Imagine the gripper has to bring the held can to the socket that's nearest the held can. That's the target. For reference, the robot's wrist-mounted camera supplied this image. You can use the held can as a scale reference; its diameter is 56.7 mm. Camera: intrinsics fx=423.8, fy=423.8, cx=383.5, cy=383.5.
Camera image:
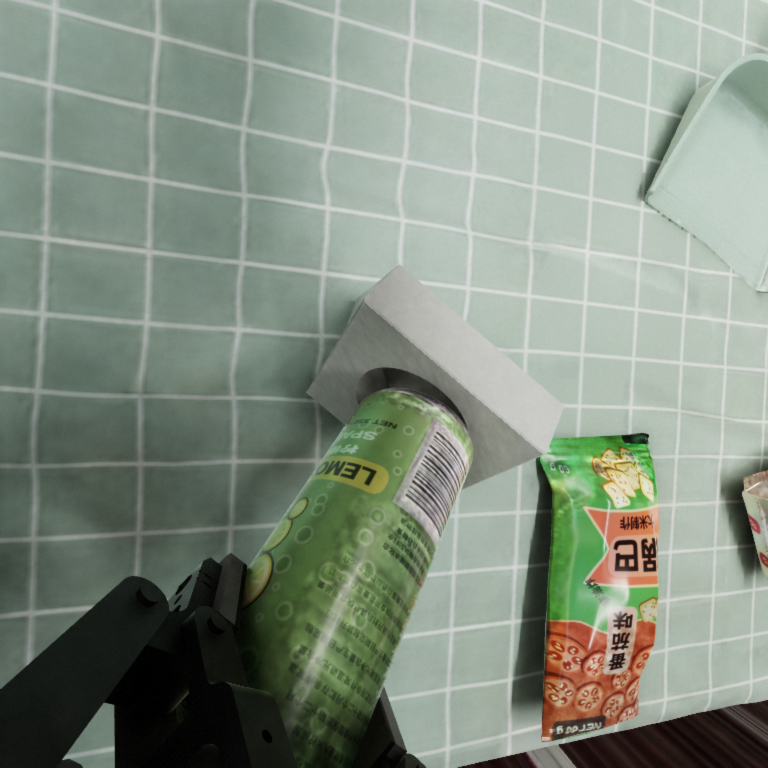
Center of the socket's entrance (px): (409, 417)
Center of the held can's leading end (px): (417, 428)
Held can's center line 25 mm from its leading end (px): (394, 470)
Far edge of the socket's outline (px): (391, 444)
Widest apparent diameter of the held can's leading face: 115 px
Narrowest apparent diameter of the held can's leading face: 66 px
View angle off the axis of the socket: 55°
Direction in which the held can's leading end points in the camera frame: [0.43, -0.66, 0.62]
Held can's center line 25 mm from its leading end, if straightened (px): (390, 468)
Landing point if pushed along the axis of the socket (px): (419, 424)
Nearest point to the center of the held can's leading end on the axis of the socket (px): (406, 421)
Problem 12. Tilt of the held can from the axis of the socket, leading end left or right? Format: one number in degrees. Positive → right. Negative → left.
-4
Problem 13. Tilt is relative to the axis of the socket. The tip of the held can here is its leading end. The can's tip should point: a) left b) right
b
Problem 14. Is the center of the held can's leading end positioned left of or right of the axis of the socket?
Right
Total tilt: 5°
